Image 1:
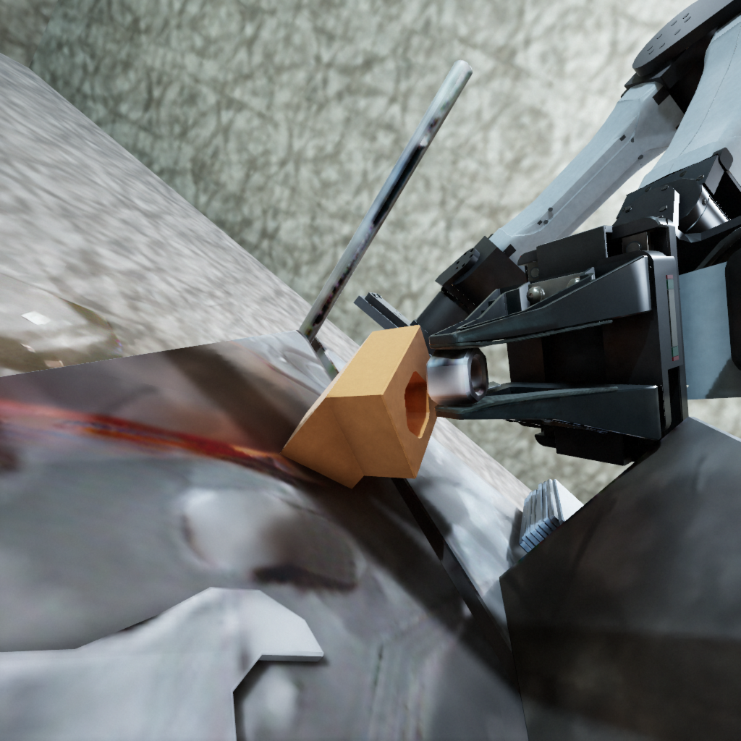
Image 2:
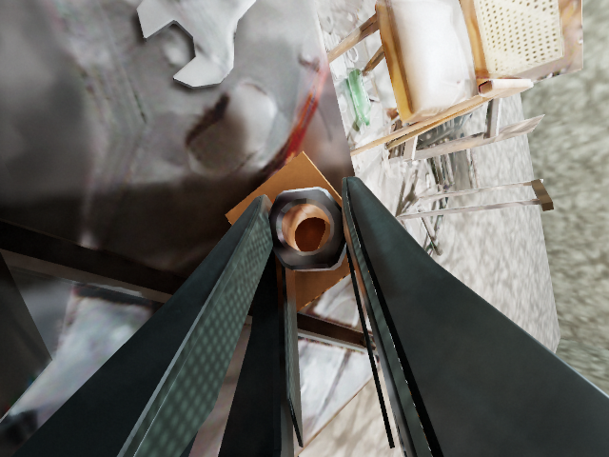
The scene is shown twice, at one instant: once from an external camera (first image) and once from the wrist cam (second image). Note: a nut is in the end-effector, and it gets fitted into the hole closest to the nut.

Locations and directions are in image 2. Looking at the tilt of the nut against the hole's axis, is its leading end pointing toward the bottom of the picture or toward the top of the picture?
Down

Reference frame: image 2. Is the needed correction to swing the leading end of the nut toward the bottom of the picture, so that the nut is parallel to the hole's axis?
No

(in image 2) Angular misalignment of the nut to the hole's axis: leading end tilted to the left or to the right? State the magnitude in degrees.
Right, 1°

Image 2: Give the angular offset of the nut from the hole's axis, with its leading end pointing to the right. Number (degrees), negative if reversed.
1

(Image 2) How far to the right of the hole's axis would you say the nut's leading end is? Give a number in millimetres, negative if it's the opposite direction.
10

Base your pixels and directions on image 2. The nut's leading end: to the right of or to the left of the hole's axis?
Right

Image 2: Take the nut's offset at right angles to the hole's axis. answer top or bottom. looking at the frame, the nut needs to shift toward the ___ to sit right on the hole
top

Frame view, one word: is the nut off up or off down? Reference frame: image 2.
down
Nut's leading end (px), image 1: (438,376)
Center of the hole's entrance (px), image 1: (417,404)
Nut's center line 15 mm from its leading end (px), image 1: (476,374)
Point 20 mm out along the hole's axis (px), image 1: (471,402)
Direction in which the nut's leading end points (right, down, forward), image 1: [-0.80, 0.07, 0.59]
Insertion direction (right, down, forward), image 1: [-0.87, 0.08, 0.48]
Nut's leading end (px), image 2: (314,237)
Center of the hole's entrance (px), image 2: (290,228)
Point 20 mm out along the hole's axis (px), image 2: (271,221)
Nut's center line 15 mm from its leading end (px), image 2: (305,226)
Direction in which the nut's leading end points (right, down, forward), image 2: [0.21, 0.22, 0.95]
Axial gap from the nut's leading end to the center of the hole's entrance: 7 mm
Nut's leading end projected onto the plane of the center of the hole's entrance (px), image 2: (318,238)
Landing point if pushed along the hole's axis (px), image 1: (419,378)
